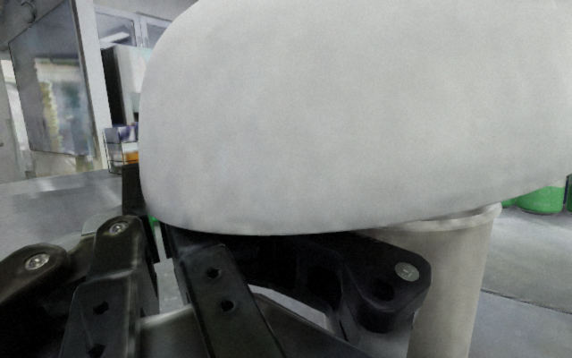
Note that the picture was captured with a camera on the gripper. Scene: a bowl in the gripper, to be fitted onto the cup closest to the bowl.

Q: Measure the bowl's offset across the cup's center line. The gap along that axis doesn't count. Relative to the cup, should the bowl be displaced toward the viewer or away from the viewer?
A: Away from the viewer

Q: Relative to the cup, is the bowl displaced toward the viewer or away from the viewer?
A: Toward the viewer

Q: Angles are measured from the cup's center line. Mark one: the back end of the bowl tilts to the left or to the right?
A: left

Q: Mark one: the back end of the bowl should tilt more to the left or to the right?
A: right

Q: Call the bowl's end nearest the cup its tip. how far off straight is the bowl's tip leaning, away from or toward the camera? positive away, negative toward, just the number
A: +5°

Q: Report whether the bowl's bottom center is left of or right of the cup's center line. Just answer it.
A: Left
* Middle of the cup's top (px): (394, 193)
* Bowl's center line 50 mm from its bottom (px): (322, 40)
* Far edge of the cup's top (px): (389, 176)
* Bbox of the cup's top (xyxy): [307, 176, 501, 223]
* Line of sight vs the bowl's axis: 79°
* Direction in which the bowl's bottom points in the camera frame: [0.18, 0.95, 0.25]
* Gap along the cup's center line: 24 mm
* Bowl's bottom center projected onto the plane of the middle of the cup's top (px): (338, 201)
